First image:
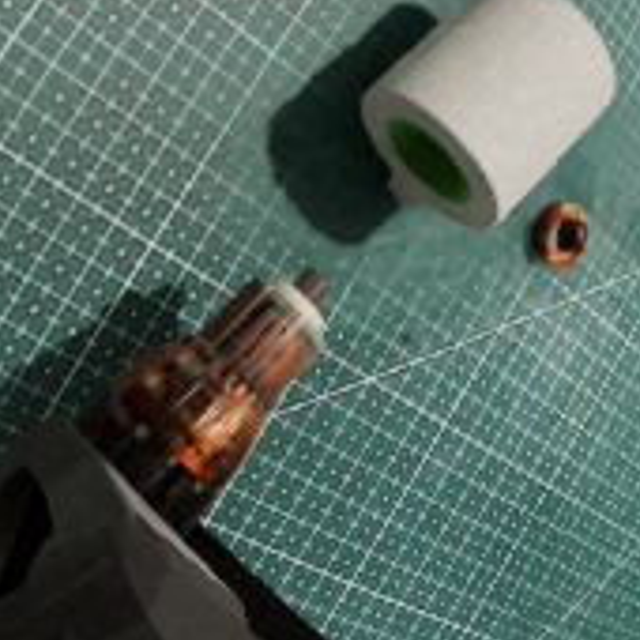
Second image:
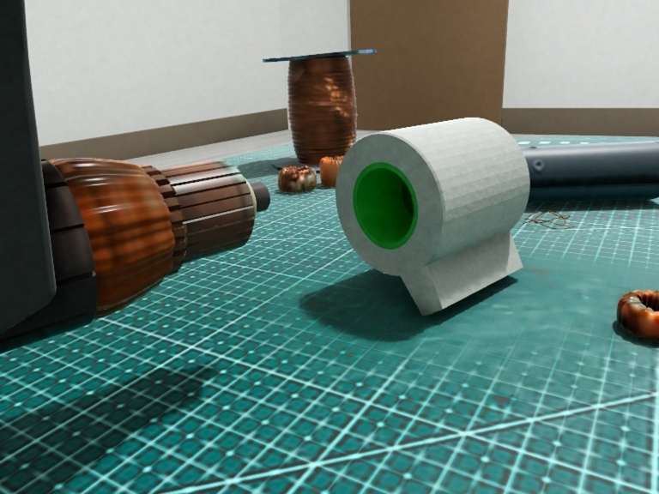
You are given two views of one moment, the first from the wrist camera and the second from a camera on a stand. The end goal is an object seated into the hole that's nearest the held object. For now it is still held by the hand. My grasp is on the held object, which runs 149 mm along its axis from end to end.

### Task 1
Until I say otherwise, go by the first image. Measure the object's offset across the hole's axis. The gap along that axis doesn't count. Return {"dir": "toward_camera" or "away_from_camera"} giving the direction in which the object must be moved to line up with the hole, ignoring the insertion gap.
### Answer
{"dir": "away_from_camera"}

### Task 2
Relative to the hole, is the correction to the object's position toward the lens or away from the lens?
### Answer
Away from the lens

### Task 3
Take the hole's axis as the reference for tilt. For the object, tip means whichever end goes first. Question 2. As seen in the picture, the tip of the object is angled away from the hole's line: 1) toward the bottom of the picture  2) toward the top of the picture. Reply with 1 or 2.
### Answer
2

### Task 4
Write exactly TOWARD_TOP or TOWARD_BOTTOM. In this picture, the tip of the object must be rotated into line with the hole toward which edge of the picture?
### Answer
TOWARD_BOTTOM

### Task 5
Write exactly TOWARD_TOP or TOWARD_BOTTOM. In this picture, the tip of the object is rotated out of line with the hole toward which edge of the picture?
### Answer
TOWARD_TOP
